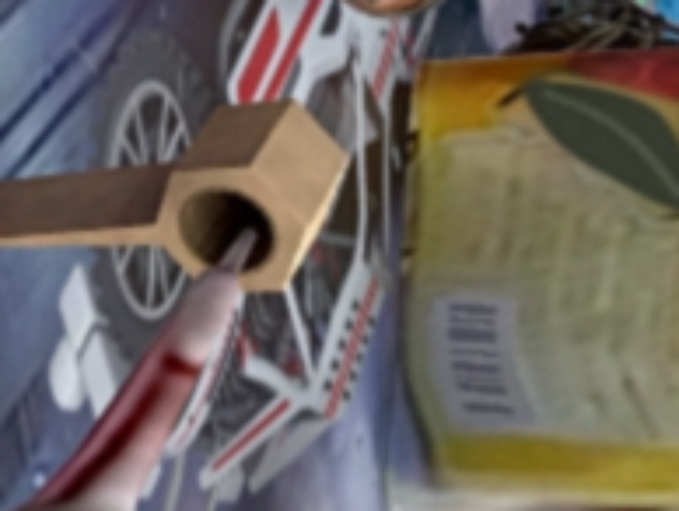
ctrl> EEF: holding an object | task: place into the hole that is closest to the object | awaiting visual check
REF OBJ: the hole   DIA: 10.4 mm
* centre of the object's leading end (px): (250, 232)
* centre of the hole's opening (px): (227, 231)
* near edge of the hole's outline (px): (247, 199)
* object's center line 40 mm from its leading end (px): (121, 450)
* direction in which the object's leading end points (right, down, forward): [0.45, -0.52, 0.73]

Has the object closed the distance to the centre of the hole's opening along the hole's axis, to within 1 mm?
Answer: yes
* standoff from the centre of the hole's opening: 0.6 mm
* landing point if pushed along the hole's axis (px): (251, 229)
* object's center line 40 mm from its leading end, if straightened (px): (115, 448)

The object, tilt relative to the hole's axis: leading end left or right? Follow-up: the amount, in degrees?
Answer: left, 1 degree

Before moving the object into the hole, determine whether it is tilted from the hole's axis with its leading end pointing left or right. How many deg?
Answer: left, 1 degree

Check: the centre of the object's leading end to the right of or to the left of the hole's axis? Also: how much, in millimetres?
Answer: right, 2.2 mm

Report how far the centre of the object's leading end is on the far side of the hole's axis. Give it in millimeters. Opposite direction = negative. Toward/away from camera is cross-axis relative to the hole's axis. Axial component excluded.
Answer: -2.0

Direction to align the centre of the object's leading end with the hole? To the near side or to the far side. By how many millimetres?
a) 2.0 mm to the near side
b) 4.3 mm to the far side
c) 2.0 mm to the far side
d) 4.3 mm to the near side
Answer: c
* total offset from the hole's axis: 2.9 mm
